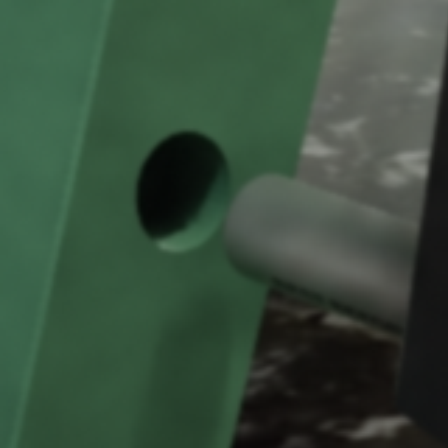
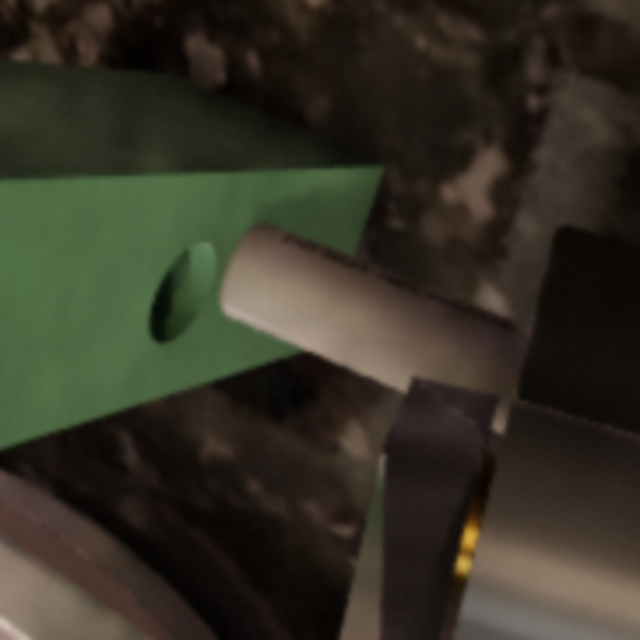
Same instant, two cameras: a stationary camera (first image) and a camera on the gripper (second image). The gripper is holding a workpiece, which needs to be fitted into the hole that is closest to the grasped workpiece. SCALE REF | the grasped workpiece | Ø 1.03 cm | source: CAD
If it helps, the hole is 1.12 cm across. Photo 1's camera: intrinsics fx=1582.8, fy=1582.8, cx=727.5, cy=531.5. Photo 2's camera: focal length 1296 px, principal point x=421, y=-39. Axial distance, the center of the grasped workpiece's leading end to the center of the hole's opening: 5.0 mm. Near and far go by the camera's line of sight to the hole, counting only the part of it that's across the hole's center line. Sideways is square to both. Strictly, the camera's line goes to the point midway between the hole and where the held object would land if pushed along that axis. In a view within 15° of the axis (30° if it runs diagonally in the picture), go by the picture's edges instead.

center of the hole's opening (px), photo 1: x=184, y=191
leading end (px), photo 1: x=258, y=224
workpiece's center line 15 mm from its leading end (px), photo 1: x=379, y=270
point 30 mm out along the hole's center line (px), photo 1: x=430, y=270
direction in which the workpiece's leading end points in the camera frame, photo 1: [-0.86, -0.35, 0.38]
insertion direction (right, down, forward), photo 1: [-0.85, -0.32, 0.42]
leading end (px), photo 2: x=242, y=266
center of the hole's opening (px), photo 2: x=183, y=292
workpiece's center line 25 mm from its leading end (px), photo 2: x=457, y=355
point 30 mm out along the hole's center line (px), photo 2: x=429, y=416
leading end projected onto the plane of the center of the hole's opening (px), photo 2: x=204, y=248
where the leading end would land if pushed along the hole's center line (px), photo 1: x=220, y=212
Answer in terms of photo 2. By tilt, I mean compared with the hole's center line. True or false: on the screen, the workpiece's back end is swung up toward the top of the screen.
True
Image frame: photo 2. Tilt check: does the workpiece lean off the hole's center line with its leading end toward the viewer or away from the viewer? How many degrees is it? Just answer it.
toward, 1.5°
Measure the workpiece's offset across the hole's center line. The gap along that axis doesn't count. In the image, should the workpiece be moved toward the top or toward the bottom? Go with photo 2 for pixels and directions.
Bottom
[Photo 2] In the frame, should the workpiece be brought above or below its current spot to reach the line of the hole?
Below
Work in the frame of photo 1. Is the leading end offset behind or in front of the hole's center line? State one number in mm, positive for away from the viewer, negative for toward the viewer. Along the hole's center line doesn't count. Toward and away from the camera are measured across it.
+5.0
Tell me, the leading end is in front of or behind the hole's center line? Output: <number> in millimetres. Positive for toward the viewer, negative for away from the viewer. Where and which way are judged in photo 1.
-5.0
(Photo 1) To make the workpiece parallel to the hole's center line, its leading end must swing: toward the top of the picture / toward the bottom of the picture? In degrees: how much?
down, 2.2°
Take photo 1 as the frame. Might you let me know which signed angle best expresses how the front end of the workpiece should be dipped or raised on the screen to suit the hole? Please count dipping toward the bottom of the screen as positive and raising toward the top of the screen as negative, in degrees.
+2.2°
